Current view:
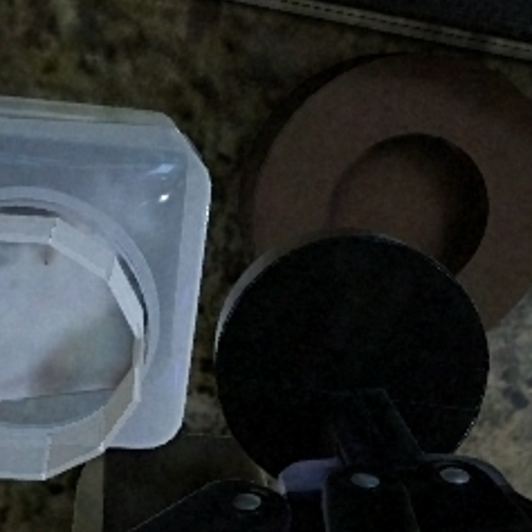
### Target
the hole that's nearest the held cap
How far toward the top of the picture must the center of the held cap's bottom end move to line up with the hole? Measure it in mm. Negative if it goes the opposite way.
10.6

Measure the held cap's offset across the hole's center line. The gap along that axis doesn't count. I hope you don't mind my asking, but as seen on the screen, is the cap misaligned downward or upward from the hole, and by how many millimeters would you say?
Downward, 10.6 mm

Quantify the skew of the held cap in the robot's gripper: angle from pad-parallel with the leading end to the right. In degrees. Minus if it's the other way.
2

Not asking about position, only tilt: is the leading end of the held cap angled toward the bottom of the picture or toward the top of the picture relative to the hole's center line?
Down

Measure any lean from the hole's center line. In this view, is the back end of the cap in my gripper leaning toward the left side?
Yes

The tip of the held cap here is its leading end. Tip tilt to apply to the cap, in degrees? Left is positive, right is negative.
+6°
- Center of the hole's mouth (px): (406, 218)
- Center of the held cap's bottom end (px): (336, 349)
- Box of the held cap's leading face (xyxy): [215, 227, 460, 462]
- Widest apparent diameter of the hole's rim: 174 px
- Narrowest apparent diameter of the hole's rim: 154 px
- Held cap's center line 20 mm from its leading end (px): (349, 372)
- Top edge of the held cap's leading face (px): (343, 226)
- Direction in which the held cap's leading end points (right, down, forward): [0.08, -0.23, 0.97]
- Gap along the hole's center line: 99.0 mm
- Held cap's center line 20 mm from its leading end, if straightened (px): (360, 382)
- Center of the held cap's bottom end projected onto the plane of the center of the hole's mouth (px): (265, 250)
